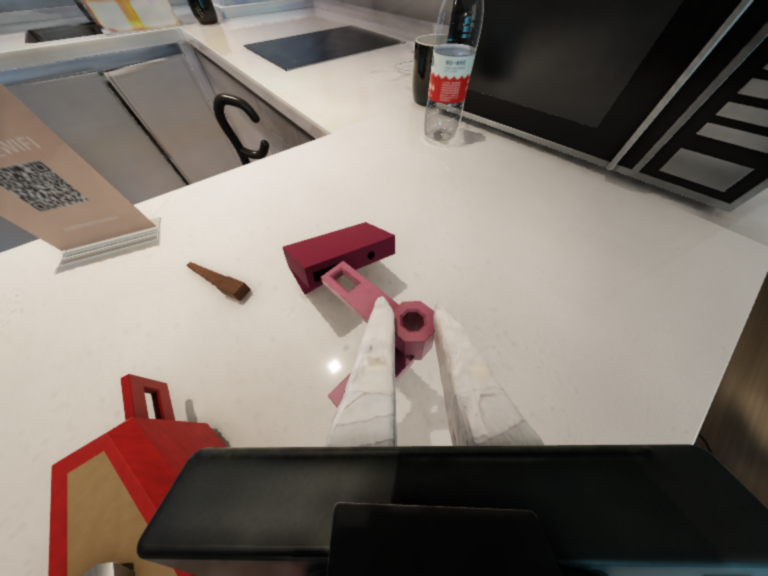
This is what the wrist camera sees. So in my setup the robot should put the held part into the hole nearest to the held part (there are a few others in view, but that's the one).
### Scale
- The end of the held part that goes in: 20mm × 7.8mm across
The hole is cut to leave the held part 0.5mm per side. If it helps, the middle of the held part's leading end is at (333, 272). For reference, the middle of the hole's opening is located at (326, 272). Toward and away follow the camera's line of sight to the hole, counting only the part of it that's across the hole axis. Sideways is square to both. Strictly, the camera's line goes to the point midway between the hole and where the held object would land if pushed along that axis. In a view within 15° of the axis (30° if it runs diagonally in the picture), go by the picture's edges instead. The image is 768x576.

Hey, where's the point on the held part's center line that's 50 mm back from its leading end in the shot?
(383, 314)
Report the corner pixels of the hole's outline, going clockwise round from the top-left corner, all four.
(312, 272), (337, 263), (339, 272), (315, 282)
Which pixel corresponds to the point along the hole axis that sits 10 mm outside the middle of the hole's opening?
(332, 278)
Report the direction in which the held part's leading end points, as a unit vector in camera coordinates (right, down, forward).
[-0.71, -0.55, 0.45]
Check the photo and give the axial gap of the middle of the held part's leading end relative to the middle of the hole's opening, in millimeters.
18.4 mm
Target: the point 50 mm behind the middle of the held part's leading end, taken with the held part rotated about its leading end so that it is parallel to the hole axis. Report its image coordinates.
(376, 307)
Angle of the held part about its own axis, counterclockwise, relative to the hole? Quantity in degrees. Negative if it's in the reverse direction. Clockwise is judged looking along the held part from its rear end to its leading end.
14
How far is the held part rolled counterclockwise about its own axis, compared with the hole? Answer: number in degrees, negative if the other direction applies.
14
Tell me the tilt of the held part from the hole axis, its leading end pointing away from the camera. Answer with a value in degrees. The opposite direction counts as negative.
-14
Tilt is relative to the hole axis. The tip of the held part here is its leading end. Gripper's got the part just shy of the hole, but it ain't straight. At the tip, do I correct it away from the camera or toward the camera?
Away
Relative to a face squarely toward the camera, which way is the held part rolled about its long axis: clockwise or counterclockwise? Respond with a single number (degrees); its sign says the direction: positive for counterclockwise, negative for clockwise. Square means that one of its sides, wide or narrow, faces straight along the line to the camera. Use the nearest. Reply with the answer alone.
-19
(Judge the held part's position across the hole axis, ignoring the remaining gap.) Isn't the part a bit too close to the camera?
Yes
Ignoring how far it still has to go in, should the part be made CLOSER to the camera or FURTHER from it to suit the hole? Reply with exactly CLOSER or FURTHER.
FURTHER
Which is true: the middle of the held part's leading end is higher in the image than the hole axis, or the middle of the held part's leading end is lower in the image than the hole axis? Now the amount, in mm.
Higher, 3.6 mm
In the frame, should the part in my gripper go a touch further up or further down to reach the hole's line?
down
